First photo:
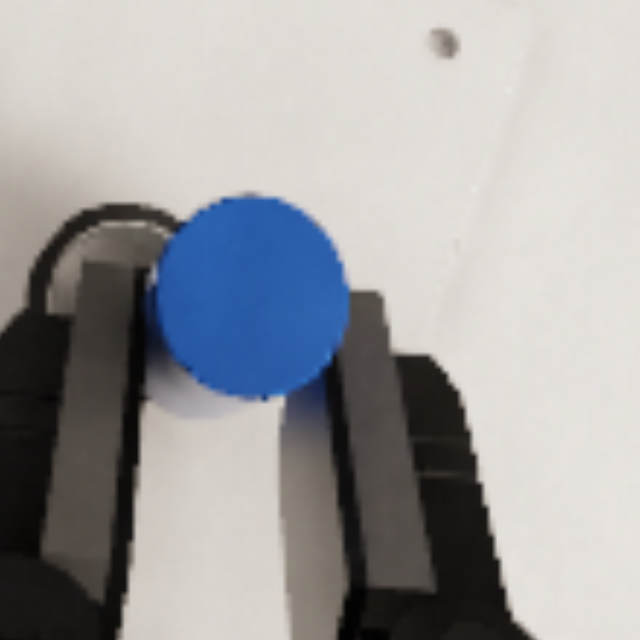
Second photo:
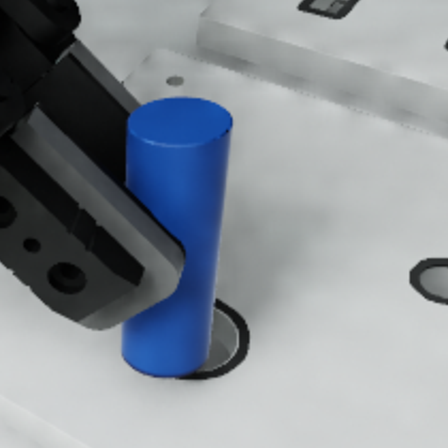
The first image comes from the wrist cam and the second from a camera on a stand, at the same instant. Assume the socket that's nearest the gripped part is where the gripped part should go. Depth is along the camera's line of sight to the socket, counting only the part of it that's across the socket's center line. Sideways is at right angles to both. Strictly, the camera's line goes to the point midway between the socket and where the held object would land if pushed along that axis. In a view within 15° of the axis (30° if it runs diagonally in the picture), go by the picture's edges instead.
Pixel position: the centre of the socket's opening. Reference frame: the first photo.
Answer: (127, 301)

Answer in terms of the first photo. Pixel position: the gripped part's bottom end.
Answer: (200, 341)

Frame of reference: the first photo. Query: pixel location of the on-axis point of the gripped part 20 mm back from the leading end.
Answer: (218, 325)

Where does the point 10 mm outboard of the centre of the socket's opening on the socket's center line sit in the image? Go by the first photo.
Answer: (148, 288)

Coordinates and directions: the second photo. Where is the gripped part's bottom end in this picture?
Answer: (164, 351)

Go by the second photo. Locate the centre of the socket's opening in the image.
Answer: (191, 336)

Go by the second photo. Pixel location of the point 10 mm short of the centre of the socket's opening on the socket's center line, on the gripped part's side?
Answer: (196, 302)

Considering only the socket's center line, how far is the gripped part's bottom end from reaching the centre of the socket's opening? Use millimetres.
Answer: 3.4 mm

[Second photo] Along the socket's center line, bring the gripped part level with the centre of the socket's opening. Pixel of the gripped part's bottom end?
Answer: (163, 362)

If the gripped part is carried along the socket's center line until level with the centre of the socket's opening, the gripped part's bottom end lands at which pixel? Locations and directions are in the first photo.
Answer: (192, 345)

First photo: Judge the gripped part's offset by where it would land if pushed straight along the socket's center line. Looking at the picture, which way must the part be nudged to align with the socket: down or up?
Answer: Up

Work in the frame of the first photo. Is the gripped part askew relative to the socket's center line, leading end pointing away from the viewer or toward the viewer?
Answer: away

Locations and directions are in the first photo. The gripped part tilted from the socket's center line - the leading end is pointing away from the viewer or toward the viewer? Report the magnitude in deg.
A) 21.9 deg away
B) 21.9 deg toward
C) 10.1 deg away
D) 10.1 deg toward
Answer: C

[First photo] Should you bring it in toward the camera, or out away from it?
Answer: In toward the camera

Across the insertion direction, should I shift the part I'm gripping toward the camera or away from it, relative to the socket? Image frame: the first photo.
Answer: I should shift it toward the camera.
